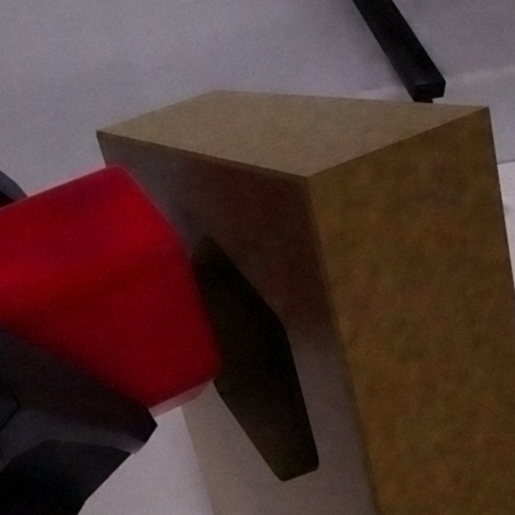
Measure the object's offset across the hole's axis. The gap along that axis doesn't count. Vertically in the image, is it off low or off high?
High
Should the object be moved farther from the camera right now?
No
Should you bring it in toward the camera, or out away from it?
In toward the camera
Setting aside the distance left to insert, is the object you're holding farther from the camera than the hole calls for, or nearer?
Farther
